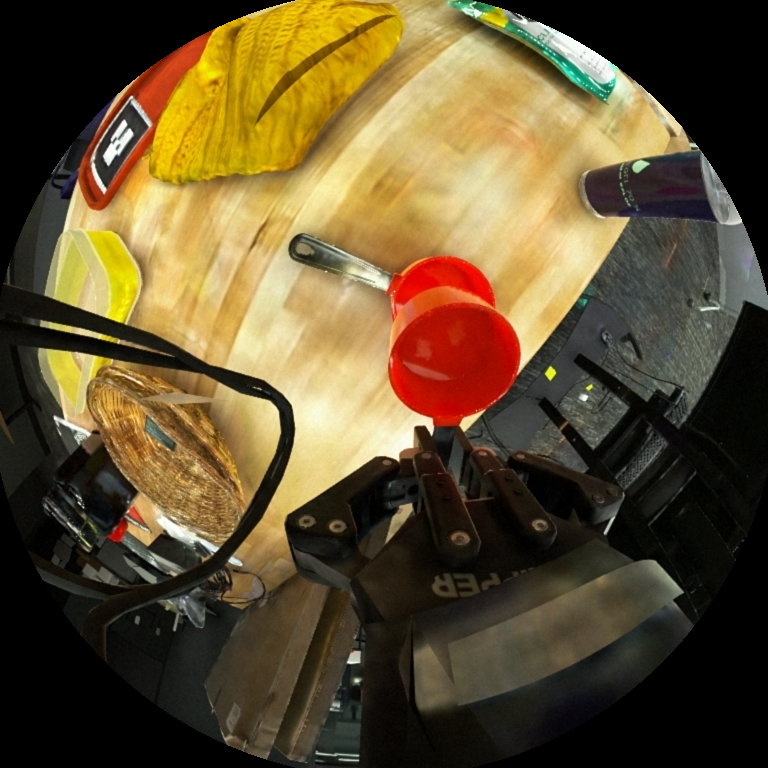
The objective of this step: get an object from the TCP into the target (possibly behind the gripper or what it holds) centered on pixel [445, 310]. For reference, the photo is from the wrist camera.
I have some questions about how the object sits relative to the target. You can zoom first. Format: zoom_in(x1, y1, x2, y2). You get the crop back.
zoom_in(340, 240, 530, 430)
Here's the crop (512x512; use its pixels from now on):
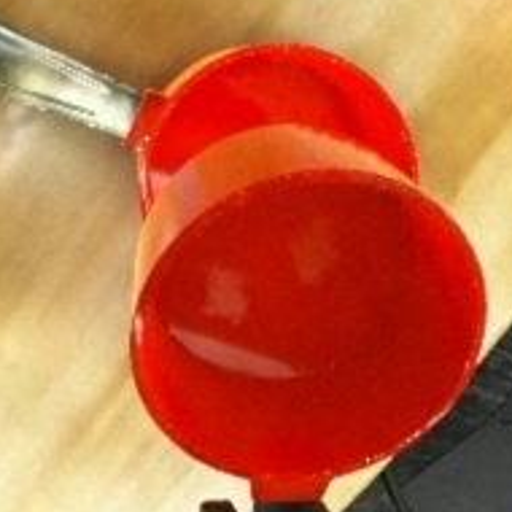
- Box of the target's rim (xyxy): [147, 52, 410, 316]
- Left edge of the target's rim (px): (146, 185)
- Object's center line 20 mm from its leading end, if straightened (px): (306, 296)
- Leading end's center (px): (282, 263)
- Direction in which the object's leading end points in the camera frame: [0.00, -0.58, 0.82]
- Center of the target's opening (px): (284, 188)
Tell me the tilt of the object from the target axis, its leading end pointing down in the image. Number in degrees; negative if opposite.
-8.8
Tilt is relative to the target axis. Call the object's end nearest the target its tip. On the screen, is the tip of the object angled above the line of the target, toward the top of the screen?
Yes
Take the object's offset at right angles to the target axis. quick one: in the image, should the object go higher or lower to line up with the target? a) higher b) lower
a
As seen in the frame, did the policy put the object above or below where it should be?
Below
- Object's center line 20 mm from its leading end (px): (303, 311)
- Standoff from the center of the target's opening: 37.2 mm
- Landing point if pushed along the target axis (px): (251, 220)
